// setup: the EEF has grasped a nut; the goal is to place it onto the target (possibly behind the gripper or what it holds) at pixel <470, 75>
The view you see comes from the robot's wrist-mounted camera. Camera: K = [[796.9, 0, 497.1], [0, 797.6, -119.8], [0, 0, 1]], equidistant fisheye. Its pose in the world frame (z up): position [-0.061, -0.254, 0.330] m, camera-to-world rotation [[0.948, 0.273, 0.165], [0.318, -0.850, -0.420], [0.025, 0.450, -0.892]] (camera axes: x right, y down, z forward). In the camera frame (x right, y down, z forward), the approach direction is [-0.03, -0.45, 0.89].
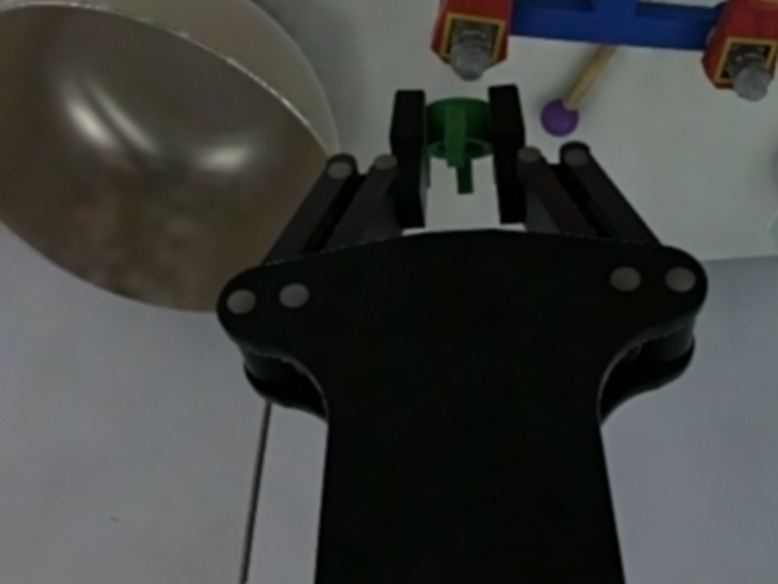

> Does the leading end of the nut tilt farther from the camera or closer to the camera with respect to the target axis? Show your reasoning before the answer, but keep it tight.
If it were straight, the nut would be seen about 43° from end-on
It's seen about 69° from end-on
Its back end leans 69 - 43 = 26° farther from the camera, so its leading end points closer to the camera
So: Closer
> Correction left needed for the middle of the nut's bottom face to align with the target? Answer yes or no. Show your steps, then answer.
Leading end at (459, 109), target at (470, 75)
Gap along the axis ≈ 13.1 mm
Pushed straight on, it lands at (459, 75)
Its miss has a component of 10.7 px left
Scale that way ≈ 3.83 px/mm
Offset = 10.7 / 3.83 = 2.8 mm
So: No
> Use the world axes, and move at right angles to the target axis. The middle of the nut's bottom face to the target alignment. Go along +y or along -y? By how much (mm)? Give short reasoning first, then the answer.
Move right ≈ 2.8 mm, along [0.96, 0.29, 0.00]
Move farther from the camera ≈ 0.0 mm, along [0.29, -0.96, 0.00]
y: 2.8 × 0.29 + 0.0 × -0.96 = 0.8 mm
So: +y, 0.8 mm
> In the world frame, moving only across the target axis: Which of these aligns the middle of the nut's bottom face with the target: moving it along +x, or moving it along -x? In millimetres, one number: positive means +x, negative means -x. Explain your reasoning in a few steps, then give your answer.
Move right ≈ 2.8 mm, along [0.96, 0.29, 0.00]
Move farther from the camera ≈ 0.0 mm, along [0.29, -0.96, 0.00]
x: 2.8 × 0.96 + 0.0 × 0.29 = 2.7 mm
So: 2.7
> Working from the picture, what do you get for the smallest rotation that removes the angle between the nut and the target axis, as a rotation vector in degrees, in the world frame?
[-24, -9, 0]
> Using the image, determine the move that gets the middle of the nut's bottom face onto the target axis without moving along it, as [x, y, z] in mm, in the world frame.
[2.7, 0.8, 0.0]
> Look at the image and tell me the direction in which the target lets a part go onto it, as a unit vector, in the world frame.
[0.00, 0.00, -1.00]
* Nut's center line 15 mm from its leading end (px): (460, 166)
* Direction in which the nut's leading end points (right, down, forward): [-0.04, -0.80, 0.60]
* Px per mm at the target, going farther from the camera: 2.9
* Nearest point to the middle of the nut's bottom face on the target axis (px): (470, 109)
